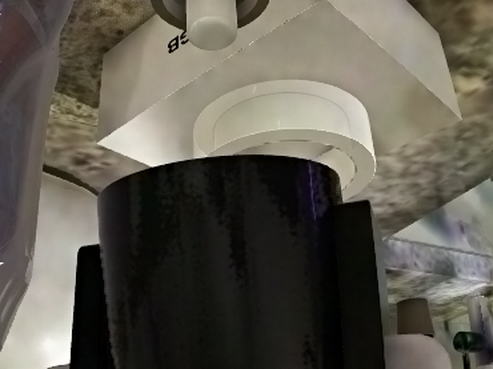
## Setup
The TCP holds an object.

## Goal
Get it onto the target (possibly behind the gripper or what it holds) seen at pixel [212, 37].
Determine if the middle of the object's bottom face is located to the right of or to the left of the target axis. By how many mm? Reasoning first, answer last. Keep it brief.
Leading end at (218, 195), target at (212, 37)
Gap along the axis ≈ 37.1 mm
Pushed straight on, it lands at (214, 59)
Its miss has a component of 1.4 px right
Scale that way ≈ 4.2 px/mm
Offset = 1.4 / 4.2 = 0.3 mm
Final answer: 0.3 mm right
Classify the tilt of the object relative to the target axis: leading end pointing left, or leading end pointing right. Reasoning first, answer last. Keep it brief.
Leading end at (218, 195)
30 mm back along its center line: (231, 335)
If it were straight, that would be at (223, 331)
The difference has a component of 8.5 px right
At about 4.97 px/mm, that's 8.5 / 4.97 = 1.7 mm
Its rear end leans asin(1.7 / 30) = 3° that way, so its leading end points left
Final answer: Left
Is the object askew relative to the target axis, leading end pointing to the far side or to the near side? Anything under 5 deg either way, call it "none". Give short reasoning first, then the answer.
If it were straight, the object would be seen about 63° from end-on
It's seen about 75° from end-on
Its rear end leans 75 - 63 = 12° to the far side, so its leading end points to the near side
Final answer: Near side
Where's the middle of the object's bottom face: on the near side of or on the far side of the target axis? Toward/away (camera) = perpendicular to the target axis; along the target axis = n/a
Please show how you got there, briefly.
Leading end at (218, 195), target at (212, 37)
Gap along the axis ≈ 37.1 mm
Pushed straight on, it lands at (214, 59)
Its miss has a component of 21.7 px to the far side
Scale that way ≈ 2.65 px/mm
Offset = 21.7 / 2.65 = 8.2 mm
Final answer: Far side
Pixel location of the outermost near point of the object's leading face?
(219, 155)
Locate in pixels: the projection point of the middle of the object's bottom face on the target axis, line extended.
(216, 177)
